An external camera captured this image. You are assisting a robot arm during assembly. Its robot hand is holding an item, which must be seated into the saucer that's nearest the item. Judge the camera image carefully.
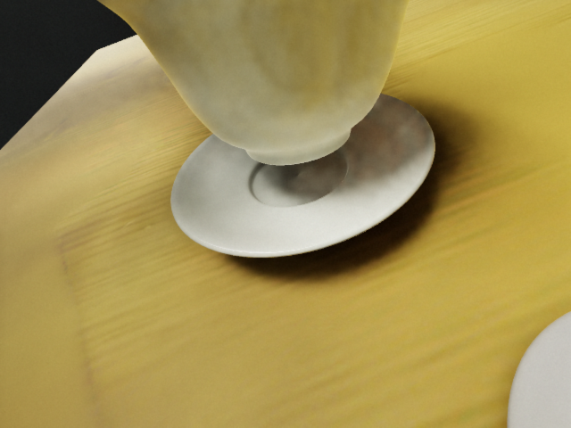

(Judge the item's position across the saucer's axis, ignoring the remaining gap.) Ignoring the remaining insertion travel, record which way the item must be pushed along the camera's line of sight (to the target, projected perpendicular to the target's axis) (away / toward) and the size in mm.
Toward, 1.4 mm
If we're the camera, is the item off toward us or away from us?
away from us
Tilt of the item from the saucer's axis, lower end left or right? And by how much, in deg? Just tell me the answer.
left, 5°
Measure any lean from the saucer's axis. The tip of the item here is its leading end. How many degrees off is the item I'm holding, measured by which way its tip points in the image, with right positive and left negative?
-5°
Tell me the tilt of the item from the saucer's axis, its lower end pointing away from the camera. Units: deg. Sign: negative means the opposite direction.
-6
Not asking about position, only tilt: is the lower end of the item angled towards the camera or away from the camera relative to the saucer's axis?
towards
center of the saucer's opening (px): (291, 150)
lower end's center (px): (297, 139)
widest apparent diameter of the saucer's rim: 251 px
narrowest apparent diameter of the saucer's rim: 139 px
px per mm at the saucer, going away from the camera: 1.5
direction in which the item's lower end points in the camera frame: [0.19, 0.78, 0.59]
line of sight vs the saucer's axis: 59°
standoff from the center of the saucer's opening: 2.6 mm
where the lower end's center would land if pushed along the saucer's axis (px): (299, 146)
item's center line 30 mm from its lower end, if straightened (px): (272, 49)
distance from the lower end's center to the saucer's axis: 3.3 mm
